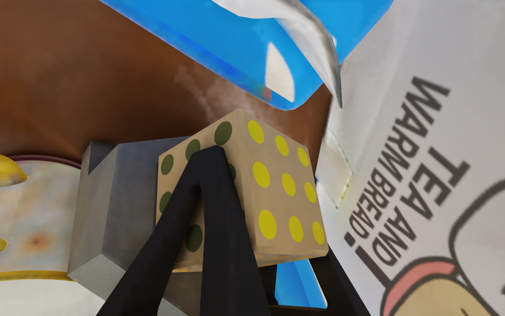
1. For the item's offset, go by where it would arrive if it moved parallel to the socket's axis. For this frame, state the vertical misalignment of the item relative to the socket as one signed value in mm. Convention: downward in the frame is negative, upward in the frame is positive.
-3.1 mm
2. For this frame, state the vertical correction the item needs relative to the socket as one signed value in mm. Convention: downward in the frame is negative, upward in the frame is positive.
+3.1 mm
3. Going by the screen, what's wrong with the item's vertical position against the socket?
It's low
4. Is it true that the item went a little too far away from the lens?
No
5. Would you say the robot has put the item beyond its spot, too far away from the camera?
No
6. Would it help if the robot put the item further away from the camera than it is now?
Yes
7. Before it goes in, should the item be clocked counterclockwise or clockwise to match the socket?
clockwise
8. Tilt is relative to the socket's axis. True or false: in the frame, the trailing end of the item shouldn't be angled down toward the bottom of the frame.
True
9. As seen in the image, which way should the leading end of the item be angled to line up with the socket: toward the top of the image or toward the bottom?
bottom
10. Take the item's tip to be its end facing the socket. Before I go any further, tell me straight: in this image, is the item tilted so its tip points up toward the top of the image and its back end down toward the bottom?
Yes
